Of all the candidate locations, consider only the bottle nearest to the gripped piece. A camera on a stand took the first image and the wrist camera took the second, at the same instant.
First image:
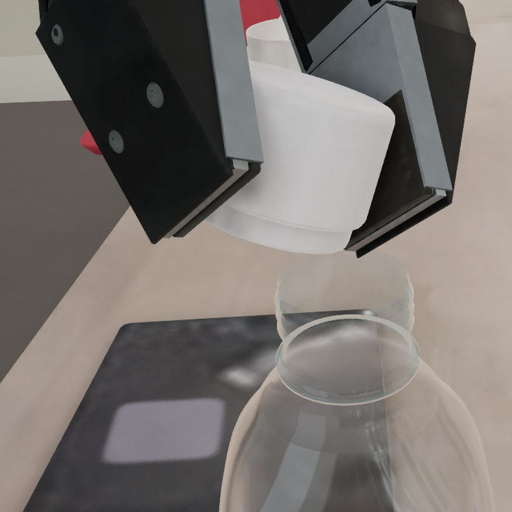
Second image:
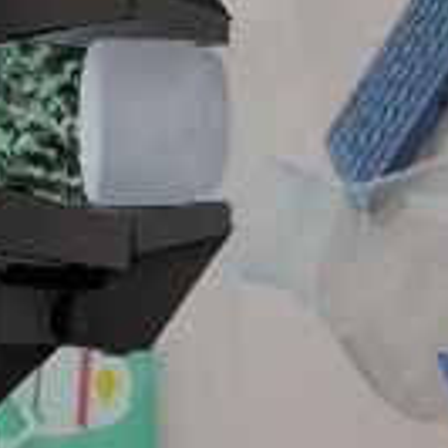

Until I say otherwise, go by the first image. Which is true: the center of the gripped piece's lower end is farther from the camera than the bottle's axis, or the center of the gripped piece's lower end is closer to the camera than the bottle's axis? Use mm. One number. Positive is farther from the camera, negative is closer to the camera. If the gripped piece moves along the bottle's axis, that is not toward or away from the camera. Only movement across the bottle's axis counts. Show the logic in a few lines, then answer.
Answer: The first image: leading end at (268, 220), bottle at (343, 288)
The second image: leading end at (208, 122), bottle at (261, 218)
Let g be the gap along the axis, d the offset away from the first image's camera, and s the offset to the right in the first image
s ≈ -12.8 mm
In the first image it looks 12.5 mm out along the axis: 0.86 g + 0.52 d + 0.02 s = 12.5
In the second image it looks 16.9 mm out along the axis: 0.93 g - 0.34 d + 0.15 s = 16.9
Solving: g = 18.2 mm, d = -5.6 mm
So: -5.6
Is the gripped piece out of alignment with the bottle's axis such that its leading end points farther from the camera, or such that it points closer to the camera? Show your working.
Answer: If it were straight, the gripped piece would be seen about 64° from end-on
It's seen about 74° from end-on
Its tail end leans 74 - 64 = 10° farther from the camera, so its leading end points closer to the camera
So: closer
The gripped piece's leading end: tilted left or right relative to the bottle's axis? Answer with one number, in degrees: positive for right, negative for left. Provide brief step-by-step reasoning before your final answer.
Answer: Leading end at (268, 220)
20 mm back along its center line: (299, 110)
If it were straight, that would be at (257, 111)
The difference has a component of 42.0 px right
At about 6.03 px/mm, that's 42.0 / 6.03 = 7.0 mm
Its tail end leans asin(7.0 / 20) = 20° that way, so its leading end points left
So: -20
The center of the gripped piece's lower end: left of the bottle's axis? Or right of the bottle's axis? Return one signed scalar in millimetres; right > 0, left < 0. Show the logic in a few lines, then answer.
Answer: Leading end at (268, 220), bottle at (343, 288)
Gap along the axis ≈ 18.3 mm
Pushed straight on, it lands at (277, 308)
Its miss has a component of 67.6 px left
Scale that way ≈ 5.29 px/mm
Offset = 67.6 / 5.29 = 12.8 mm
So: -12.8
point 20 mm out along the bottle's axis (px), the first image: (338, 193)
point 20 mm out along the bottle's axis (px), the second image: (175, 184)
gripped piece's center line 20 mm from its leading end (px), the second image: (111, 122)
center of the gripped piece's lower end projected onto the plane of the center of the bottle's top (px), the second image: (285, 156)
